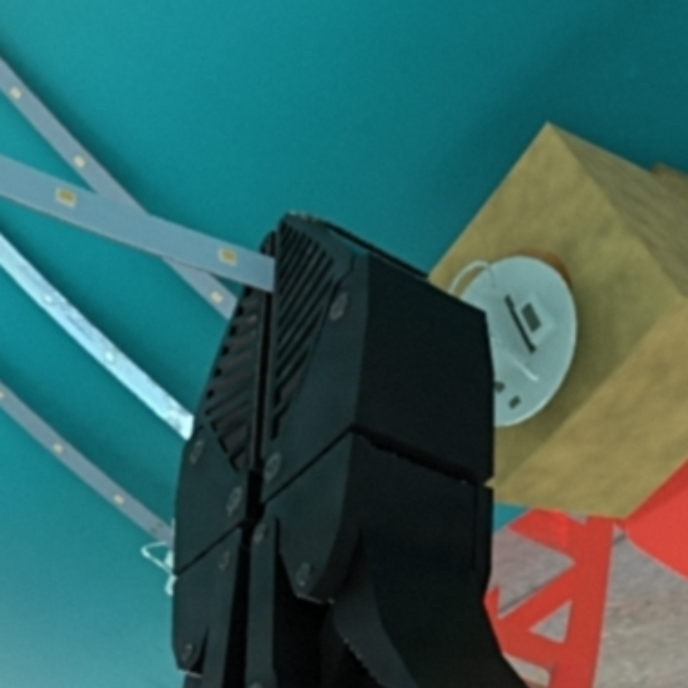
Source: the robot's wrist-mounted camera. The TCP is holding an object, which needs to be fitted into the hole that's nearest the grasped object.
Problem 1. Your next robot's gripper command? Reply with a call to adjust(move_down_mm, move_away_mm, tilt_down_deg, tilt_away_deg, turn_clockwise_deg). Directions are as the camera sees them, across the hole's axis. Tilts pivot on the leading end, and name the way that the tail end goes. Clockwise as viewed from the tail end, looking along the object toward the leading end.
adjust(-4.2, 15.0, -2, 5, 0)
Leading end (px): (510, 341)
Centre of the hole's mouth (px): (512, 324)
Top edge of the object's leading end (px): (535, 259)
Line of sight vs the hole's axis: 51°
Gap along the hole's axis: 11 mm
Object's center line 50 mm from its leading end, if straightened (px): (335, 283)
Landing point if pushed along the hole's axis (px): (543, 351)
